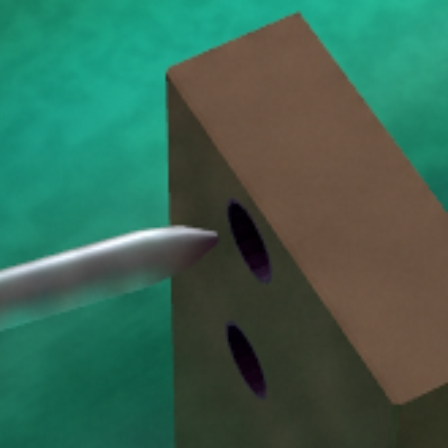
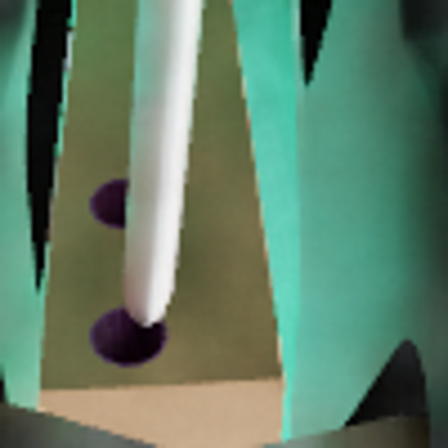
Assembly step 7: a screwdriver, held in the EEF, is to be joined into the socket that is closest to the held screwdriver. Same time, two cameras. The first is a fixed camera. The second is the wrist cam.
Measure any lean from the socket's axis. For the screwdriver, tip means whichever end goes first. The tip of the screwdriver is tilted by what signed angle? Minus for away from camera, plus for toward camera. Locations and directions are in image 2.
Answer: -7°
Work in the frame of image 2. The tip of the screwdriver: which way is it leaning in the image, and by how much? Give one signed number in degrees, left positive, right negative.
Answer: 4°
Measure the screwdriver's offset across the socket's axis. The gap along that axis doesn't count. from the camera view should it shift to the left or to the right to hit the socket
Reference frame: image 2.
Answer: to the left
